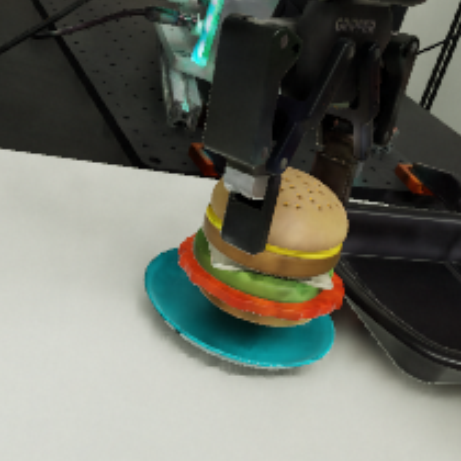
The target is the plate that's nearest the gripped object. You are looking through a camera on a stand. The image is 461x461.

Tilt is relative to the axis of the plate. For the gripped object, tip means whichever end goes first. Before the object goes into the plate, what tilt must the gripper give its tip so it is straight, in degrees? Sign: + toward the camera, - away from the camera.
-3°
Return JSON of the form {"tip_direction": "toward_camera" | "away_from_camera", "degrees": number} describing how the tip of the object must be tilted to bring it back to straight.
{"tip_direction": "away_from_camera", "degrees": 3}
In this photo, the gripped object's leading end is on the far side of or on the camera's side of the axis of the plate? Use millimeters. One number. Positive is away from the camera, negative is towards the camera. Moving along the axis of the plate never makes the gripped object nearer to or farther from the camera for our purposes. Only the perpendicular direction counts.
-2
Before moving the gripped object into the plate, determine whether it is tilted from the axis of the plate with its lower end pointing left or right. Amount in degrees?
right, 4°
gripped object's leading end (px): (255, 293)
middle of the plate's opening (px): (240, 300)
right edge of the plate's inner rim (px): (330, 336)
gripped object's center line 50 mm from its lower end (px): (280, 203)
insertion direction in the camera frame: [-0.27, 0.91, 0.33]
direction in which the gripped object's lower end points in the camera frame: [-0.22, 0.94, 0.27]
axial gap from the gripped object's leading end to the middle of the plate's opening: 8 mm
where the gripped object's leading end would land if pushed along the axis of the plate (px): (250, 306)
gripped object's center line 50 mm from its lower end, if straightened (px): (287, 207)
